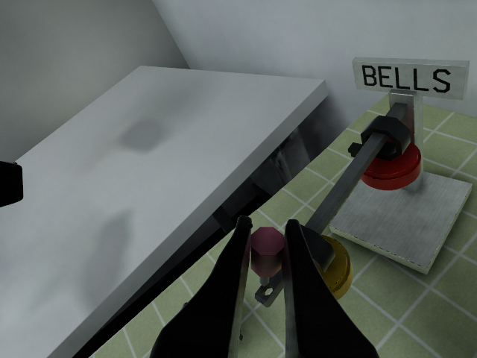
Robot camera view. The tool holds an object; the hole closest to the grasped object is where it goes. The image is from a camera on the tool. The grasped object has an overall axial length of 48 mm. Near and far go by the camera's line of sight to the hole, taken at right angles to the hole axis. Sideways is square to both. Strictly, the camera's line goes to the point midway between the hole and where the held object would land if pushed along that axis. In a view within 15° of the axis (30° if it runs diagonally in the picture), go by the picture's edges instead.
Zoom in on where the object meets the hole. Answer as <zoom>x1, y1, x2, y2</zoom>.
<zoom>210, 240, 310, 340</zoom>
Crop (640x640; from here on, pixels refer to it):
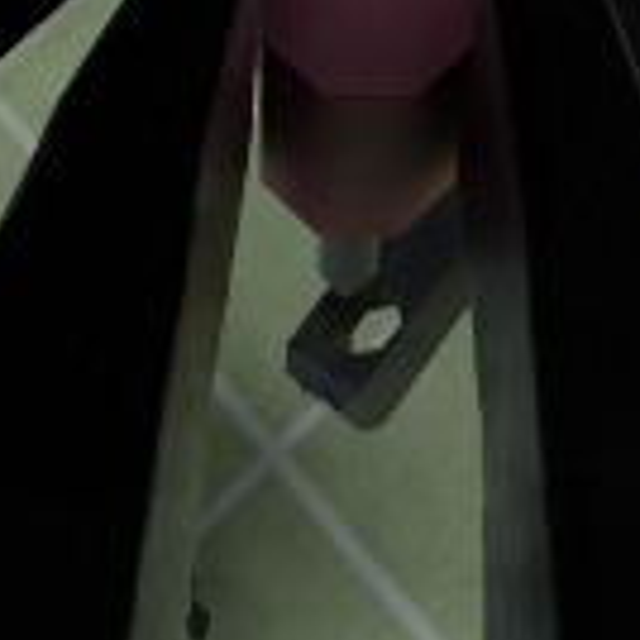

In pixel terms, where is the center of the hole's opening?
[362, 313]

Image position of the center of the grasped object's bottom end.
[344, 284]

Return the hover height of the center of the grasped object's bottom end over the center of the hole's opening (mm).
5 mm

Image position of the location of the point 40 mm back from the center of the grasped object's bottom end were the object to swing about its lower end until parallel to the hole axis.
[167, 58]

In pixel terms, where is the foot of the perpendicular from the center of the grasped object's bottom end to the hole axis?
[344, 291]

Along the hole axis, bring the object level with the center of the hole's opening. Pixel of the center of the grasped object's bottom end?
[361, 306]

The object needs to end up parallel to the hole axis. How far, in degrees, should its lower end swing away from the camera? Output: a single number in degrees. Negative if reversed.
-14

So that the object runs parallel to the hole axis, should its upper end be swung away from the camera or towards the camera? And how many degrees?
away, 14 degrees

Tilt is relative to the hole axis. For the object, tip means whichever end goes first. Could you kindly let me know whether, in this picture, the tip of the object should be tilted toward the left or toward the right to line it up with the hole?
The tip should be tilted toward the right.

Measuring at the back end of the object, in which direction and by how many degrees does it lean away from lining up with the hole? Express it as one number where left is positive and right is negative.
-16°

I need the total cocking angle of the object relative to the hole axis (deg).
21 degrees
